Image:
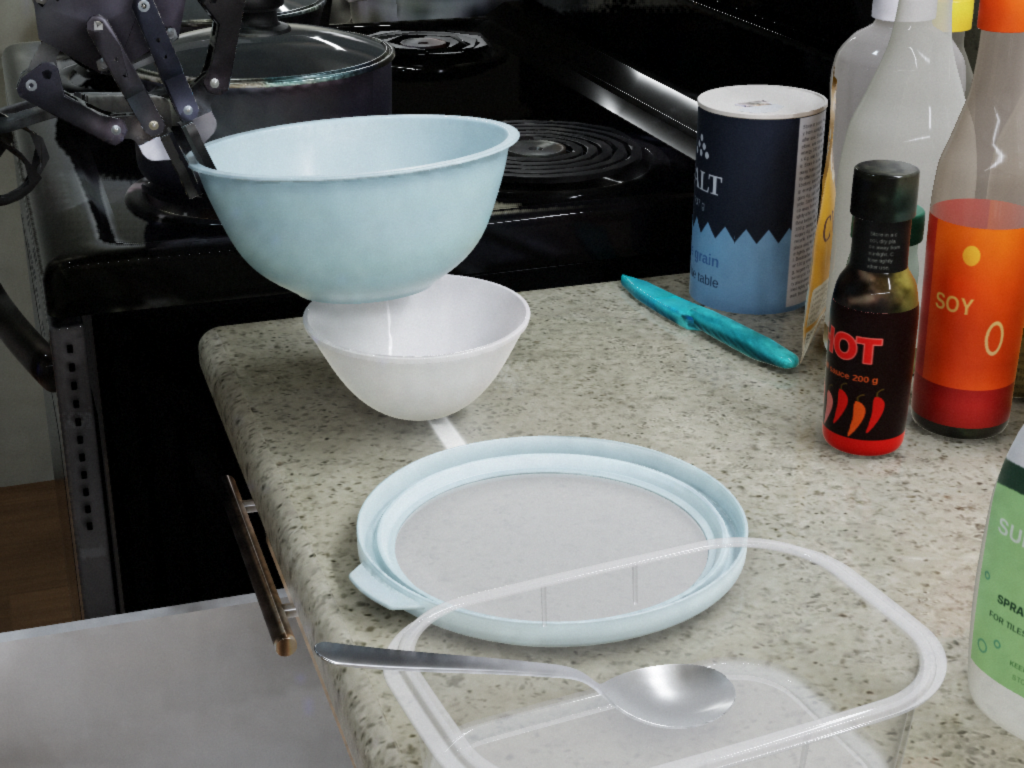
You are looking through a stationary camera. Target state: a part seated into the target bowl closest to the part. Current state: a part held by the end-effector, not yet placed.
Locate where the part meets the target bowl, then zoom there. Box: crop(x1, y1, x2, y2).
crop(0, 20, 600, 620)
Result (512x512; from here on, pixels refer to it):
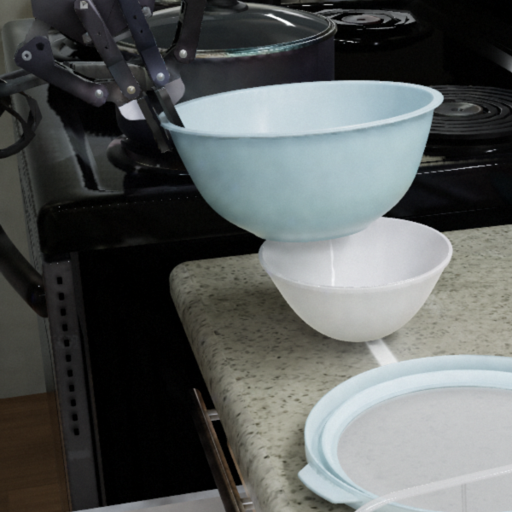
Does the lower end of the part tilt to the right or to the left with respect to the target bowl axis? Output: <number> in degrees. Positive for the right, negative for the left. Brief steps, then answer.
Lower end at (312, 225)
50 mm back along its center line: (305, 152)
If it were straight, that would be at (309, 153)
The difference has a component of 4.0 px to the left
At about 1.53 px/mm, that's 4.0 / 1.53 = 2.6 mm
Its tail end leans asin(2.6 / 50) = 3° that way, so its lower end points to the right
So: 3
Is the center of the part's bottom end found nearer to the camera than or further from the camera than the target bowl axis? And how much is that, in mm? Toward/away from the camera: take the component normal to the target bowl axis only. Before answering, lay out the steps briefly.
Lower end at (312, 225), target bowl at (355, 251)
Gap along the axis ≈ 12.4 mm
Pushed straight in, it lands at (313, 243)
Its miss has a component of 9.6 px further from the camera
Scale that way ≈ 0.52 px/mm
Offset = 9.6 / 0.52 = 18.5 mm
So: further, 18.5 mm
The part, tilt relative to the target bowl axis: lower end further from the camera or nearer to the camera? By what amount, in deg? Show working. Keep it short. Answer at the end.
If it were straight, the part would be seen about 70° from end-on
It's seen about 75° from end-on
Its tail end leans 75 - 70 = 5° further from the camera, so its lower end points nearer to the camera
So: nearer, 5 degrees
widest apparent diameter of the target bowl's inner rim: 182 px
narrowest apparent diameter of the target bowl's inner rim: 65 px
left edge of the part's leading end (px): (251, 230)
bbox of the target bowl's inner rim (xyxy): [264, 220, 446, 286]
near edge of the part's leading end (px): (311, 242)
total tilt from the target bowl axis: 6 degrees
